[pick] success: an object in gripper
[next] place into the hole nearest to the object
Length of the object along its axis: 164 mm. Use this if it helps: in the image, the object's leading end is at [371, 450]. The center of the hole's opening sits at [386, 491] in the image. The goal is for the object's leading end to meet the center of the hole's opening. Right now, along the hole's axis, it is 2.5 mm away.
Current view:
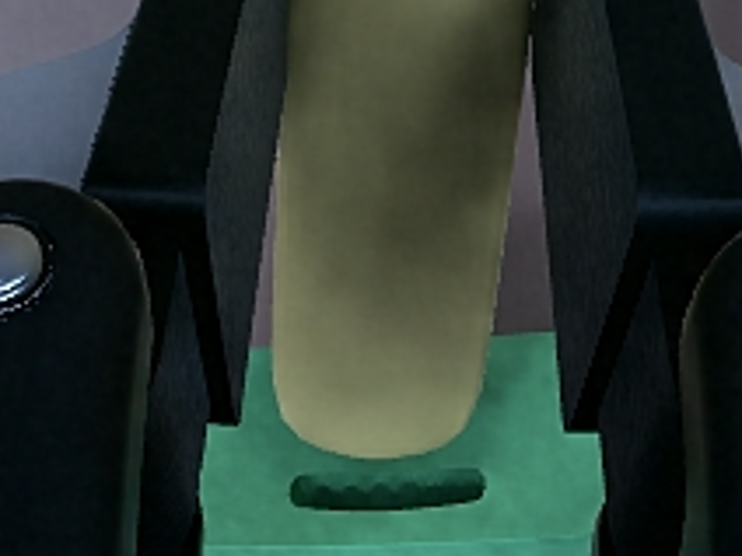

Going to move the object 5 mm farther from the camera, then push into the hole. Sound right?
Not yet. That move goes the wrong way. Swing the object's tail end 10° left and 4° farther from the camera, pivoting on its leading end. Move the object 5 mm closer to the camera. Then guide it straight in.
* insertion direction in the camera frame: [0.10, 0.71, 0.70]
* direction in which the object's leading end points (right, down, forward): [-0.10, 0.70, 0.71]
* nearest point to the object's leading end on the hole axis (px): [383, 482]
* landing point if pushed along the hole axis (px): [374, 459]
